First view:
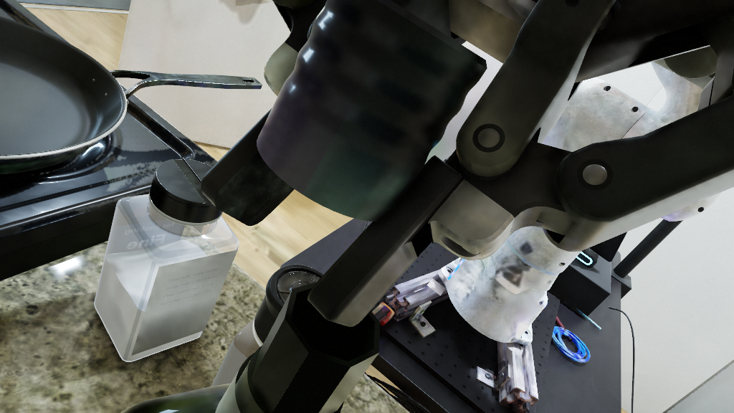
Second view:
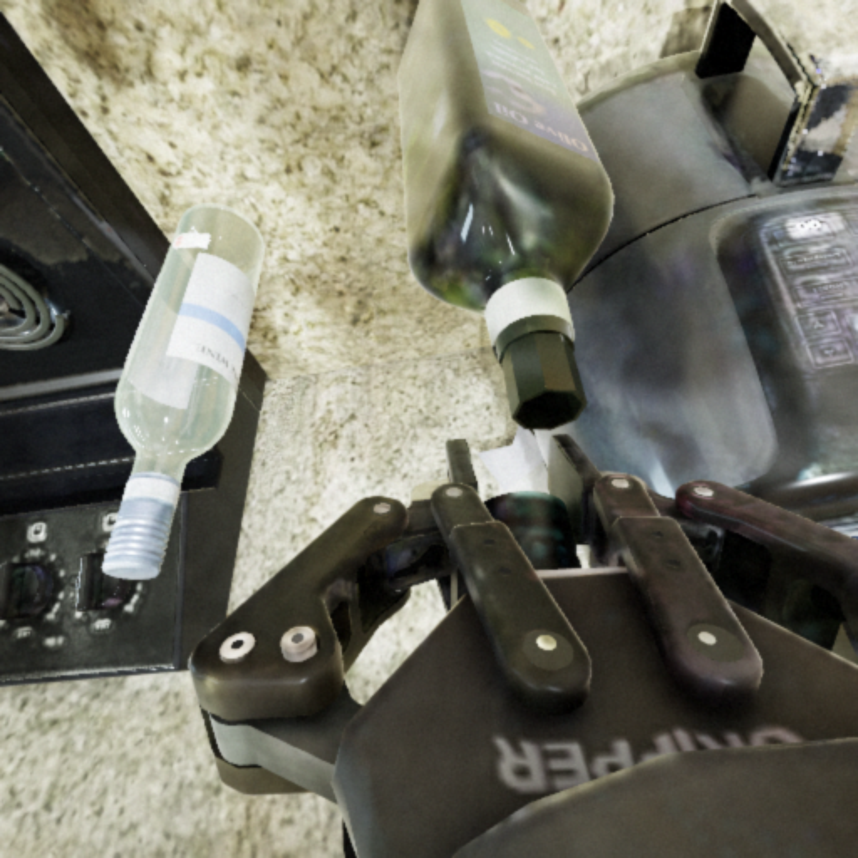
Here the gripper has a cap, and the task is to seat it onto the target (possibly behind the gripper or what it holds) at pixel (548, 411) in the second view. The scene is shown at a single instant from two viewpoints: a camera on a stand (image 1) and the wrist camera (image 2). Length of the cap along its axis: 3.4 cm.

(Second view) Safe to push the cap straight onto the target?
Not yet. Tilt the cap's back end 8° farther from the camera, pivoting on its leading end. Shift the cap 17 mm right and 4 mm closer to the camera. Then guide it straight on.
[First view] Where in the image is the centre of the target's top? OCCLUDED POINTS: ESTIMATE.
[334, 320]
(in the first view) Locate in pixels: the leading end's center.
[327, 173]
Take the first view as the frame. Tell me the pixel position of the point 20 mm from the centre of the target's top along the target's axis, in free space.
[370, 262]
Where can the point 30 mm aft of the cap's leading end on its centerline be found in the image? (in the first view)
[405, 38]
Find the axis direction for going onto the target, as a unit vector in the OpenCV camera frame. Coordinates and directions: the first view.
[-0.43, 0.76, 0.49]
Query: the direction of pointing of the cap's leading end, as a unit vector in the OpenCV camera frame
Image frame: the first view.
[-0.49, 0.79, 0.37]
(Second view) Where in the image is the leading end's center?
[517, 517]
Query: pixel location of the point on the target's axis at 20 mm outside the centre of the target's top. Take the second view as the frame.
[560, 462]
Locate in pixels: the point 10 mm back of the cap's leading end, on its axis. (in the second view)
[522, 546]
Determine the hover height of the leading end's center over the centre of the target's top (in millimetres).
35 mm
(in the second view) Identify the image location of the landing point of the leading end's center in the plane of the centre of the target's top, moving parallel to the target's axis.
[502, 426]
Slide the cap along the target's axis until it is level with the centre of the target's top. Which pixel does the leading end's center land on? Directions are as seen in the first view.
[271, 288]
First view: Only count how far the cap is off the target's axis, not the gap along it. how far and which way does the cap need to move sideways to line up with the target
17 mm right
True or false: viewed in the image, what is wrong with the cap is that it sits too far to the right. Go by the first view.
False
